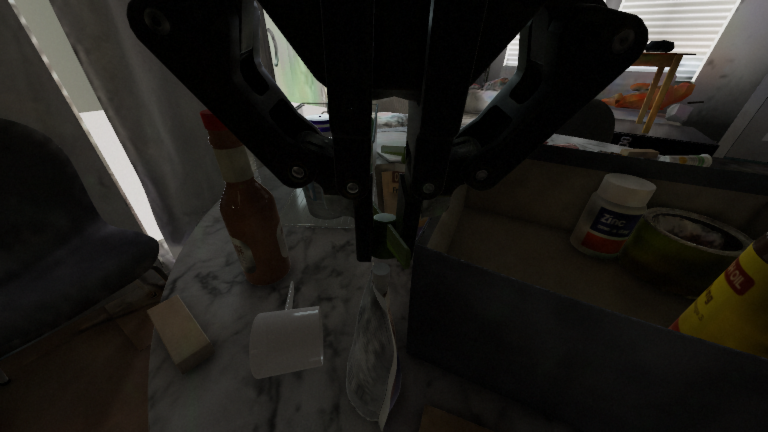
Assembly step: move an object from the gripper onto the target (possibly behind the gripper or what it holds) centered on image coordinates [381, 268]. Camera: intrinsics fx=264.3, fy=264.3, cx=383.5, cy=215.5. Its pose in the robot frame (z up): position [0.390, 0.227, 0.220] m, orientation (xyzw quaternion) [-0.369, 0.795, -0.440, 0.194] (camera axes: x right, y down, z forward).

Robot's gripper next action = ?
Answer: Swing the object's tail end 10 degrees nearer to the camera, pivoting on its leading end. Move the object 2 mm to the left. Then guide it straight on.
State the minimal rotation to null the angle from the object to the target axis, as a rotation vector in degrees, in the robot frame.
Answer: [-7, -7, 0]
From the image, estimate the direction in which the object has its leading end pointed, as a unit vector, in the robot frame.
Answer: [-0.12, 0.13, -0.98]
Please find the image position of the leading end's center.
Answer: [384, 253]
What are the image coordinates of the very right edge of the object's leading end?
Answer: [400, 253]
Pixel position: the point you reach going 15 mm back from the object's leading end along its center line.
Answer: [385, 227]
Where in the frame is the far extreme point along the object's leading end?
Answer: [384, 245]
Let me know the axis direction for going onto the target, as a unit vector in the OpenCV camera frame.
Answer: [-0.02, 0.84, 0.54]
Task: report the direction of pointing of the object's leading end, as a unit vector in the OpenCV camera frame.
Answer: [-0.03, 0.93, 0.38]
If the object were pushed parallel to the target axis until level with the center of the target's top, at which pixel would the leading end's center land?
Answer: [383, 268]
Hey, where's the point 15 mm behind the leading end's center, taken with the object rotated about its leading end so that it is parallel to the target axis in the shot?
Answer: [384, 229]
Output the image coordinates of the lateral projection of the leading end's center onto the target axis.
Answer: [381, 253]
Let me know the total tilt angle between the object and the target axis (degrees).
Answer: 10
